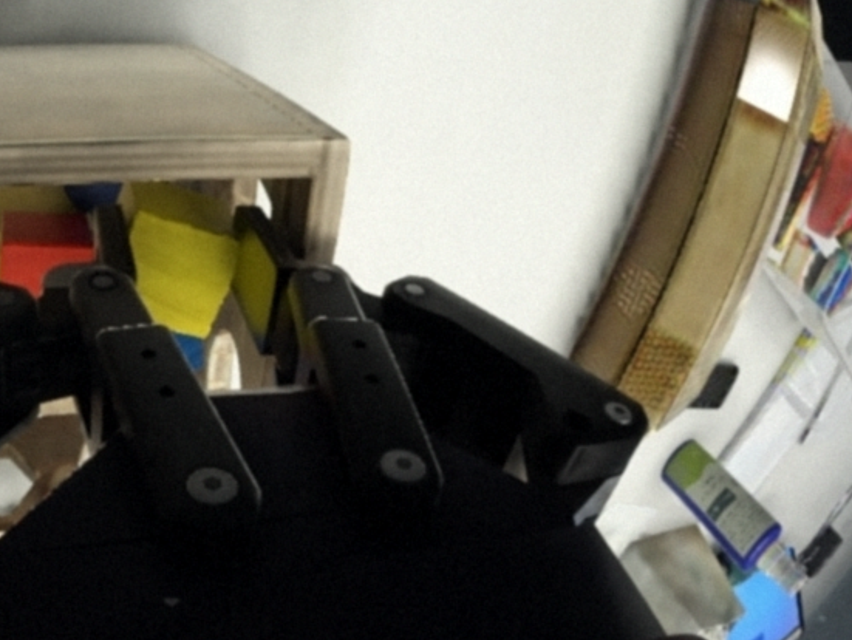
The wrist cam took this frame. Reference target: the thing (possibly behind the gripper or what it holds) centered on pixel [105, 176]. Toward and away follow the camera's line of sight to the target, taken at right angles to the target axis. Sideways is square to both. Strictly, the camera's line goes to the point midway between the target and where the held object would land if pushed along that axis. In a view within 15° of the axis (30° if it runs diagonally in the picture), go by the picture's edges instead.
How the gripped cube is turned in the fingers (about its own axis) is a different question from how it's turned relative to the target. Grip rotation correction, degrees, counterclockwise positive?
+17°
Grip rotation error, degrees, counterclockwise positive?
-17°
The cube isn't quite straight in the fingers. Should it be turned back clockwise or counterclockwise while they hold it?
It should be turned back counterclockwise, 17 degrees.
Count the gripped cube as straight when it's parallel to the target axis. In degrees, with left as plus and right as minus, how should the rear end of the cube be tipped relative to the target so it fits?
-4°
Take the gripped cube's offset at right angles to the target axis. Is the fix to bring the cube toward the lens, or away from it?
Toward the lens, 7.8 mm.
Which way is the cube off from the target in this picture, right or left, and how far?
Right, 7.7 mm
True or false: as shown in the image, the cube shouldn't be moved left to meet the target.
False
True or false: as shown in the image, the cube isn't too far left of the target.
True
